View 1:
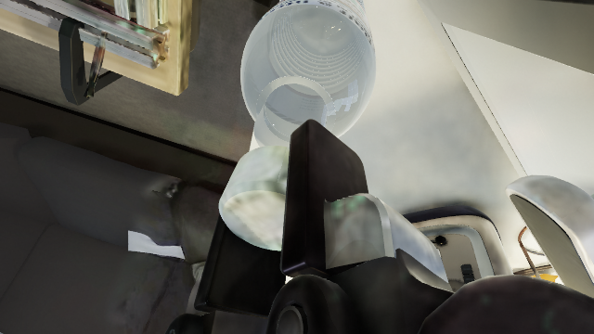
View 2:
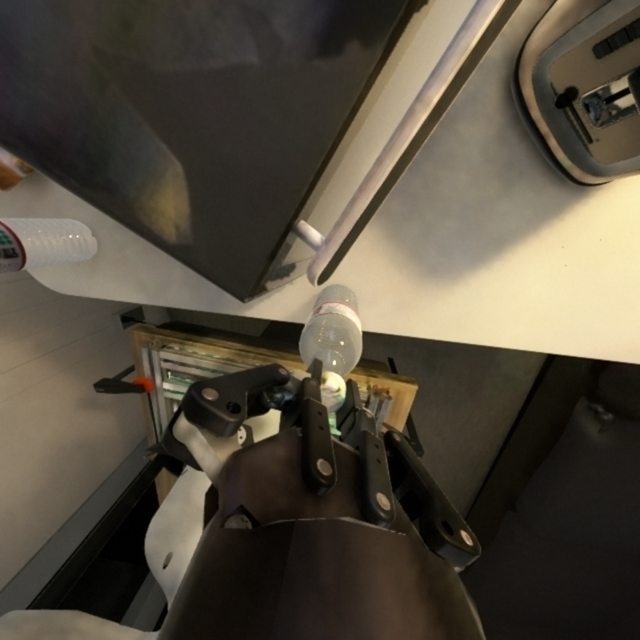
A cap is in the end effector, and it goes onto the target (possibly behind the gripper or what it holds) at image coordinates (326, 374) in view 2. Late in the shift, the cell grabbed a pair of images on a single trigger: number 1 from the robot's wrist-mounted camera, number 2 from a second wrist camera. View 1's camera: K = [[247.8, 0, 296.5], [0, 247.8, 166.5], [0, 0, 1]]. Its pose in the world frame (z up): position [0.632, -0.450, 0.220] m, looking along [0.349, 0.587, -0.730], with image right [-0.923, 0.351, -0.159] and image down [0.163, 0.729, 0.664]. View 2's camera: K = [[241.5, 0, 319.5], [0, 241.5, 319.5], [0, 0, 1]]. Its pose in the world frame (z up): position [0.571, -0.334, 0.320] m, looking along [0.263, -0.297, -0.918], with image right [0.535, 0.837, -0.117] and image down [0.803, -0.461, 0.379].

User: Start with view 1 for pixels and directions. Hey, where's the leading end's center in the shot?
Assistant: [281, 183]

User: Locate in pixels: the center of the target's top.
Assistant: [288, 136]

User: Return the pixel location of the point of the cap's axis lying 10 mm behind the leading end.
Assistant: [274, 211]

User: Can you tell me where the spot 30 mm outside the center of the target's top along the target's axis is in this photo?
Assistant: [266, 206]

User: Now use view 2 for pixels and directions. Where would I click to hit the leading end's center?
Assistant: [327, 386]

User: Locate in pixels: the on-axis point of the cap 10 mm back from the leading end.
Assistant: [326, 395]

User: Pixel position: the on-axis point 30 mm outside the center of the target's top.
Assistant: [322, 398]

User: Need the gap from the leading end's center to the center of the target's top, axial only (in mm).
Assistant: 18.9

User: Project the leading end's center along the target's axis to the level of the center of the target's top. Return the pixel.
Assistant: [329, 372]

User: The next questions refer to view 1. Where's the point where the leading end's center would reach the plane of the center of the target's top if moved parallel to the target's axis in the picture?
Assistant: [292, 144]

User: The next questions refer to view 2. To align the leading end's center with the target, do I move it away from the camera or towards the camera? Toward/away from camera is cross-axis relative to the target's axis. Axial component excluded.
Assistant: Away

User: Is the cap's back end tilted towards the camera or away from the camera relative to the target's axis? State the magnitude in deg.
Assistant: 1 degree towards

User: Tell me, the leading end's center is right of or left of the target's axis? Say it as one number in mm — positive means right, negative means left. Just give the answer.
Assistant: 2.4

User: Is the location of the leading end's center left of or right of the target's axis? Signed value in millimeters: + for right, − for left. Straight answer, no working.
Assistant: 2.4

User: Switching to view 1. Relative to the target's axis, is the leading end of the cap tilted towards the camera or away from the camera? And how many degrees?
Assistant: 1 degree away

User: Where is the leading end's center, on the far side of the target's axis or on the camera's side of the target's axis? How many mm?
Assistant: 2.5 mm to the far side

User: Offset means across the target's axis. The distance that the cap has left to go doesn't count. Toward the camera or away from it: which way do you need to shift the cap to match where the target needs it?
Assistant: Toward
